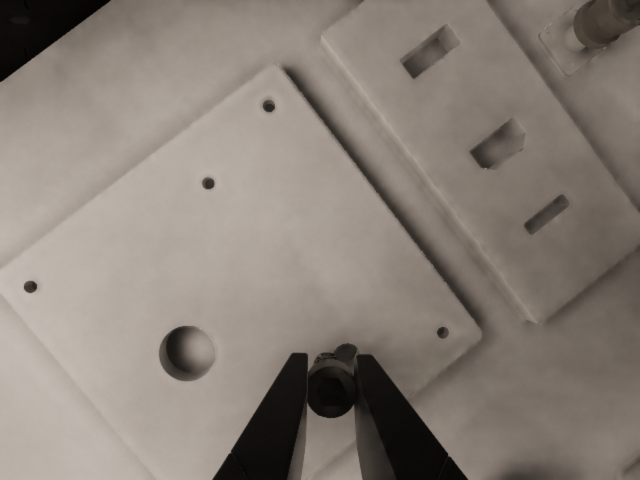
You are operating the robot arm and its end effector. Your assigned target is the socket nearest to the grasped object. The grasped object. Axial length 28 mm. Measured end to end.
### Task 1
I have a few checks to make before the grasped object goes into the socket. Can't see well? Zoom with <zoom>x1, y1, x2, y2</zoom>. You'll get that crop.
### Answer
<zoom>250, 300, 380, 430</zoom>
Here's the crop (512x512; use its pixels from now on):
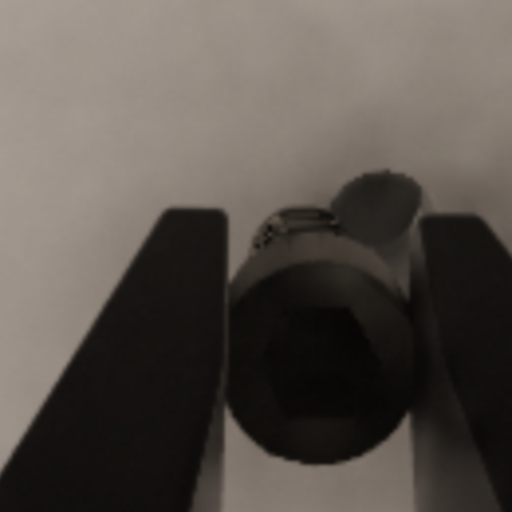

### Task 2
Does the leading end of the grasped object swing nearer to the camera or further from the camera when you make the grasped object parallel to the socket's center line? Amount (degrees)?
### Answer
5 degrees nearer

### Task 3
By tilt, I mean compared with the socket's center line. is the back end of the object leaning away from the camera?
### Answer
no

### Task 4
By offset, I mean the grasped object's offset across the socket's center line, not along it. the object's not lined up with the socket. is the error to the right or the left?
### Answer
to the left

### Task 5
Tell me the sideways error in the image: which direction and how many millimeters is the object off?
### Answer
Left, 6.9 mm
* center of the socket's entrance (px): [383, 227]
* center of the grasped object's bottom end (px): [300, 255]
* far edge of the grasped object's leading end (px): [316, 306]
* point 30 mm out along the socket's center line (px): [442, 369]
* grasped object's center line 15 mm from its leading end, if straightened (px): [316, 323]
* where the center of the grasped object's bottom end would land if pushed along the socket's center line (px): [297, 244]
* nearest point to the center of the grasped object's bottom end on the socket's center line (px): [387, 238]
